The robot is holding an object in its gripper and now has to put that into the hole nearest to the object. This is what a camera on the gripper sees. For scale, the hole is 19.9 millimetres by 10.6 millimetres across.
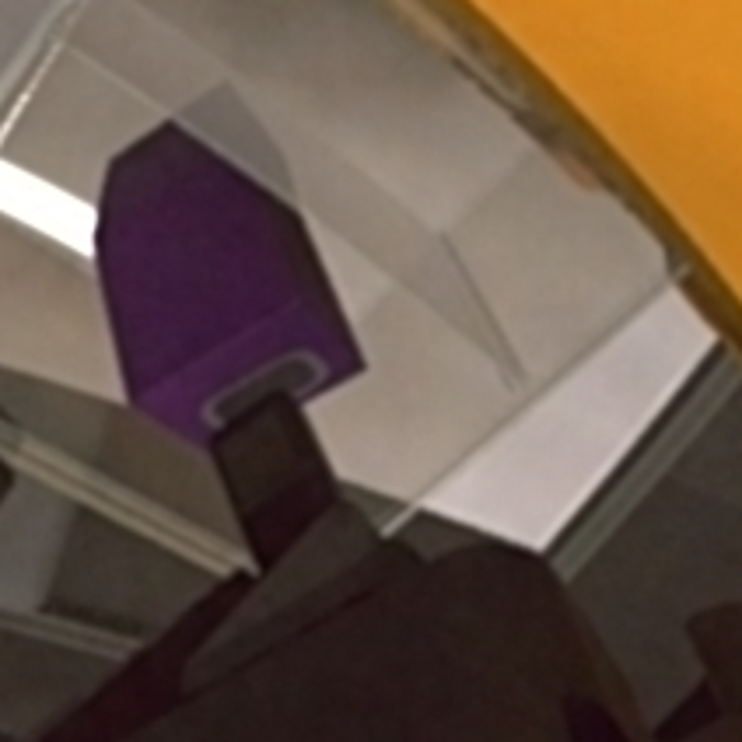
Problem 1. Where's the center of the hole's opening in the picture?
[264, 392]
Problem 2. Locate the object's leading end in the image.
[250, 418]
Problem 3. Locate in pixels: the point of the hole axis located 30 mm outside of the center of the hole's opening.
[312, 535]
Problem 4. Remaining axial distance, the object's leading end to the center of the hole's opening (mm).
6 mm
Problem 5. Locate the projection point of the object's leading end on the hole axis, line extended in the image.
[273, 417]
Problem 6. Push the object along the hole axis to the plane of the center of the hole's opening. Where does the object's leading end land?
[242, 392]
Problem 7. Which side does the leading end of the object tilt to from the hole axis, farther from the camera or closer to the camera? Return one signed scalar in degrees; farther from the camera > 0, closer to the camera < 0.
0
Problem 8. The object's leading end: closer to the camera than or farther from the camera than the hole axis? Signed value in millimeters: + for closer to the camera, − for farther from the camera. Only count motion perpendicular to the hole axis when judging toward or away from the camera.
2
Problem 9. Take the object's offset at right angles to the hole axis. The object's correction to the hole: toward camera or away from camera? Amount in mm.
Away from camera, 2 mm.
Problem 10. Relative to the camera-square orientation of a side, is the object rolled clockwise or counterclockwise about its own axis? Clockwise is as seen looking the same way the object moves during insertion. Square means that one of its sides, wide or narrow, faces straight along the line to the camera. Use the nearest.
counterclockwise
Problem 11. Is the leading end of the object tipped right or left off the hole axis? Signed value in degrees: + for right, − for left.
-5
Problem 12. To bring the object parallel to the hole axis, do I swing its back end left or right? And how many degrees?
left, 5°
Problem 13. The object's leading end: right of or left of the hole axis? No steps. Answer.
left
